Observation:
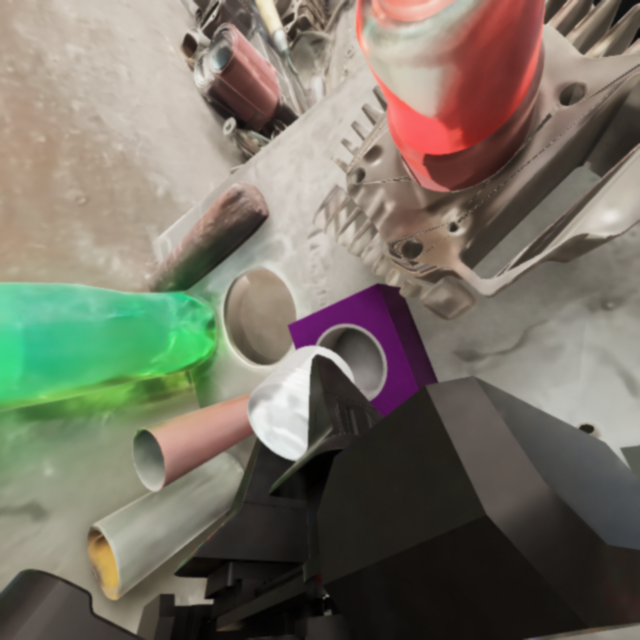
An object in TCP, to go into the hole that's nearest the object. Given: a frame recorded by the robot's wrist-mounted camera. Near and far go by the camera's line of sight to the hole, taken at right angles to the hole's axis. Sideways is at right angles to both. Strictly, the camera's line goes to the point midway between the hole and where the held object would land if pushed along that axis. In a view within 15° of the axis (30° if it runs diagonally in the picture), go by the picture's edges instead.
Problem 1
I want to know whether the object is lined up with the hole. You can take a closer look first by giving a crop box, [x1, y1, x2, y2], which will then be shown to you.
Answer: [210, 300, 400, 490]
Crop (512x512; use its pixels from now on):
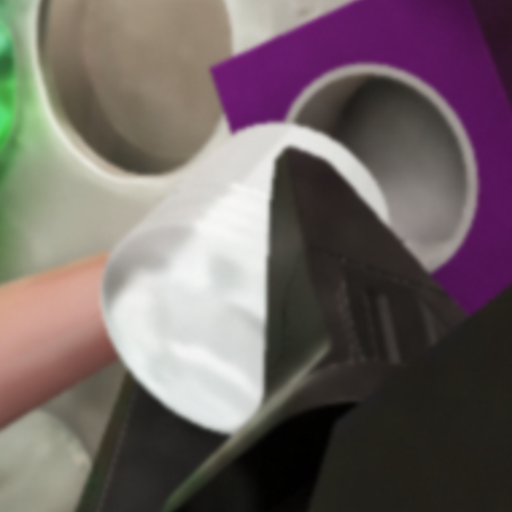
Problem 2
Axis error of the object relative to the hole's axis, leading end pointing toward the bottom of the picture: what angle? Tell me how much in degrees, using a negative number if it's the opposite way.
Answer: -18.3
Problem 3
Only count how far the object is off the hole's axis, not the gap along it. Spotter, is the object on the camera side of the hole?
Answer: No
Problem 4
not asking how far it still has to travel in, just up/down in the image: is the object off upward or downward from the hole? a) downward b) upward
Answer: a
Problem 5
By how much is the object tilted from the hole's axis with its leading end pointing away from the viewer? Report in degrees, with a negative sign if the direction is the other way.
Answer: 1.1
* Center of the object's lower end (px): [293, 213]
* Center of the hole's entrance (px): [369, 173]
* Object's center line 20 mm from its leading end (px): [257, 264]
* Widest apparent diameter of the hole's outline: 205 px
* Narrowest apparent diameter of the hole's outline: 177 px
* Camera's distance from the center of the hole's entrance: 17.8 cm
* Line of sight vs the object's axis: 37.9 degrees
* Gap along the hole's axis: 13.6 mm
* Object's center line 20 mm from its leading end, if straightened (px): [241, 236]
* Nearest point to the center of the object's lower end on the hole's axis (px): [342, 185]
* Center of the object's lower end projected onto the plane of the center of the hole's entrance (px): [323, 200]
